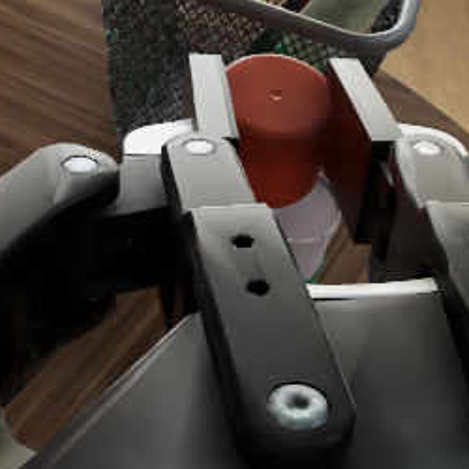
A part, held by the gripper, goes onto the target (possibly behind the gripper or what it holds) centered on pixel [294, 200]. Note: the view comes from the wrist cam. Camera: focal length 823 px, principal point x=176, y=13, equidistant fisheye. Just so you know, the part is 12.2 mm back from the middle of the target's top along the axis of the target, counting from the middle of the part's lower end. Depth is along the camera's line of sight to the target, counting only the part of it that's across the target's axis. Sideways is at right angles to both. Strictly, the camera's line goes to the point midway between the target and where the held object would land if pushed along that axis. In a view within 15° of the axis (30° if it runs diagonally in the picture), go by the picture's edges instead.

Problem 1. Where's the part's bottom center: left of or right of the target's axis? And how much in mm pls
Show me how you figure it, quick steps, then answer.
Bottom at x=261, y=162, target at x=294, y=200
Gap along the axis ≈ 12.2 mm
Pushed straight on, it lands at x=249, y=194
Its miss has a component of 43.8 px left
Scale that way ≈ 4.3 px/mm
Offset = 43.8 / 4.3 = 10.2 mm
Final answer: 10.2 mm left

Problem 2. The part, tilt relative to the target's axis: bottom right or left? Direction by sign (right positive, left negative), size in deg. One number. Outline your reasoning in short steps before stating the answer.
Bottom at x=261, y=162
20 mm back along its center line: x=275, y=99
If it were straight, that would be at x=281, y=101
The difference has a component of 6.8 px left
At about 4.91 px/mm, that's 6.8 / 4.91 = 1.4 mm
Its top leans asin(1.4 / 20) = 4° that way, so its bottom points right
Final answer: +4

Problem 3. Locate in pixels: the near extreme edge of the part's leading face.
x=242, y=205

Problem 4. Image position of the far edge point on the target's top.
x=307, y=165

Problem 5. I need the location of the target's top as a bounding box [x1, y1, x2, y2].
[245, 161, 342, 243]

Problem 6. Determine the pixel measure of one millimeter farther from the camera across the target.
3.4

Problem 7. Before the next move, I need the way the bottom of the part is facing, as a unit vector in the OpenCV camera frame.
[-0.07, 0.77, 0.64]

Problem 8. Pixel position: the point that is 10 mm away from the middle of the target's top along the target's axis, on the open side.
x=305, y=175
